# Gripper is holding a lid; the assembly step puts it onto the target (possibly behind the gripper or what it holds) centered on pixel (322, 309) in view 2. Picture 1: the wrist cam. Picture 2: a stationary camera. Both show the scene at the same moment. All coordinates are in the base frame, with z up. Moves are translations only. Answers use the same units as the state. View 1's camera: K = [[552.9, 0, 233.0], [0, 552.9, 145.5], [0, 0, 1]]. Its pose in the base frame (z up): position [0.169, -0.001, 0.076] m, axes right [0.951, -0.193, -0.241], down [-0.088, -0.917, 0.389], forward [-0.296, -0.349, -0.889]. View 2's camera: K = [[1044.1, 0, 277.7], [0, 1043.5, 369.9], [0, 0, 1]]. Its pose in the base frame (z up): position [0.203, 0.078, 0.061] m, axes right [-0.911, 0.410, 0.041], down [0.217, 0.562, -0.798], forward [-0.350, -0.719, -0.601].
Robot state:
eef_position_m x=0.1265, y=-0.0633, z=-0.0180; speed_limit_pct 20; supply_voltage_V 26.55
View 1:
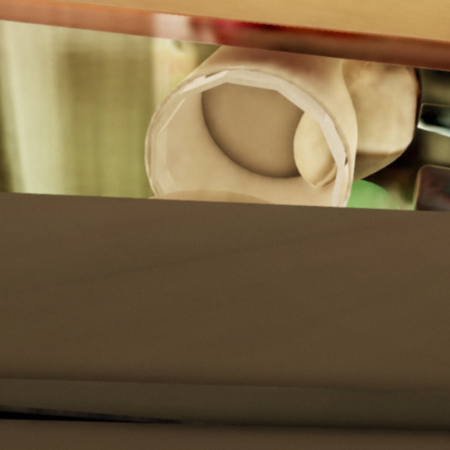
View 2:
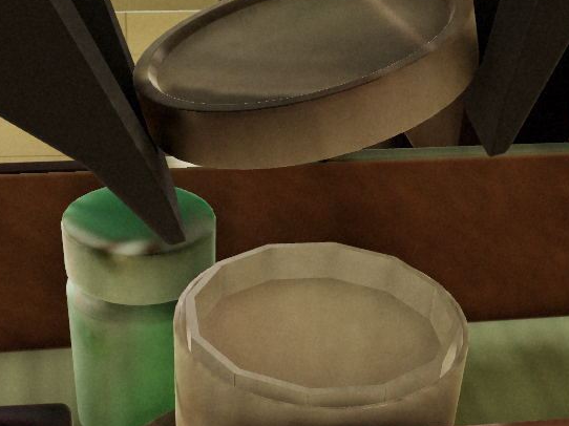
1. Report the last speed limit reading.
20%
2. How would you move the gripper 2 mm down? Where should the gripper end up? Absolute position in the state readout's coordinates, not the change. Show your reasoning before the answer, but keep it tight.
Now at x=0.1265, y=-0.0633, z=-0.0180
Move by x=0.0000, y=0.0000, z=-0.0020
x: 0.1265 + 0.0000 = 0.1265
y: -0.0633 + 0.0000 = -0.0633
z: -0.0180 - 0.0020 = -0.0200
=> x=0.1265, y=-0.0633, z=-0.0200
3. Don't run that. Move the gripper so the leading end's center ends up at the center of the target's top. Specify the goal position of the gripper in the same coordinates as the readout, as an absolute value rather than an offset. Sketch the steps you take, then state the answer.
Now at x=0.1265, y=-0.0633, z=-0.0180
Move by x=0.0011, y=0.0117, z=-0.0349
x: 0.1265 + 0.0011 = 0.1276
y: -0.0633 + 0.0117 = -0.0516
z: -0.0180 - 0.0349 = -0.0529
=> x=0.1276, y=-0.0516, z=-0.0529
